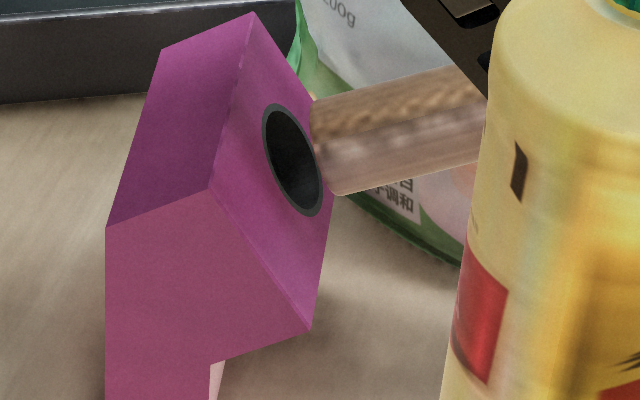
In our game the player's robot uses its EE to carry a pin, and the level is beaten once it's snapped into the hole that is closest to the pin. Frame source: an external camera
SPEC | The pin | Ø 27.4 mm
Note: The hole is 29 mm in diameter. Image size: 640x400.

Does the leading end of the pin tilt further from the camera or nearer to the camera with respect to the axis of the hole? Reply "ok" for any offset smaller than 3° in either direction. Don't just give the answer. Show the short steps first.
If it were straight, the pin would be seen about 68° from end-on
It's seen about 76° from end-on
Its rear end leans 76 - 68 = 8° further from the camera, so its leading end points nearer to the camera
Answer: nearer

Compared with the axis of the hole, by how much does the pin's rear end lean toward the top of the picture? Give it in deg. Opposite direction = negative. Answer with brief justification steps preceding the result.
Leading end at [324, 149]
30 mm back along its center line: [427, 122]
If it were straight, that would be at [420, 112]
The difference has a component of 11.6 px toward the bottom of the picture
At about 3.69 px/mm, that's 11.6 / 3.69 = 3.1 mm
Its rear end leans asin(3.1 / 30) = 6° that way, so its leading end points toward the top of the picture
Answer: -6
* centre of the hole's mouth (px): [292, 159]
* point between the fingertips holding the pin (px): [592, 101]
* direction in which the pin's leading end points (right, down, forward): [-0.94, 0.24, 0.25]
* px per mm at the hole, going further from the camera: 1.4
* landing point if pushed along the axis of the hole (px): [293, 160]
